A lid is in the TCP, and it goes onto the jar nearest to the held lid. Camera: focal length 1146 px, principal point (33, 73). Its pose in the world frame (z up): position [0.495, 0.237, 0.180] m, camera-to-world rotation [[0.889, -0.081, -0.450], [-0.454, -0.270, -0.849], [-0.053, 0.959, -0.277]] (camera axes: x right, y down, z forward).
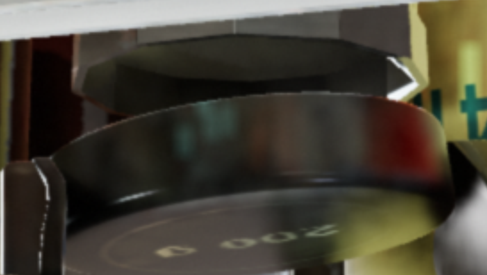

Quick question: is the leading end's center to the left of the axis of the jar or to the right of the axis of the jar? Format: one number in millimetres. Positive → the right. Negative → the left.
-1.2
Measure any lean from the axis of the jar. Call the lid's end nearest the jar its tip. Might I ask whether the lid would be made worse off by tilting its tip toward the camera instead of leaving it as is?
No
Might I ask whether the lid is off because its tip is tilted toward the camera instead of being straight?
No
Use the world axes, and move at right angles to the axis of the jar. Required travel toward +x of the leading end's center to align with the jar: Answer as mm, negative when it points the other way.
1.2
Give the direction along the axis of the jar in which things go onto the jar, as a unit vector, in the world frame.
[0.00, 0.00, -1.00]
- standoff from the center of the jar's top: 10.9 mm
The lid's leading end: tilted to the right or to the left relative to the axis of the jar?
left
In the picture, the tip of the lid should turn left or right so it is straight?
right
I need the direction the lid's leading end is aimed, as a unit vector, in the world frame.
[-0.15, -0.03, -0.99]
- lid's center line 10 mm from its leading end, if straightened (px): (235, 228)
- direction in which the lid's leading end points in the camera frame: [-0.07, -0.93, 0.36]
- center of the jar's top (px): (243, 90)
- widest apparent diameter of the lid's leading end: 408 px
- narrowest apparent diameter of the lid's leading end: 112 px
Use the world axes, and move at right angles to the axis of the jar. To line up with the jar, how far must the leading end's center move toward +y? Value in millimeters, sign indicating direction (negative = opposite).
-0.3
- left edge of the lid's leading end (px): (39, 183)
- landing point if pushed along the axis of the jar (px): (235, 90)
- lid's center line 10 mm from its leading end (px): (244, 227)
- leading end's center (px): (235, 161)
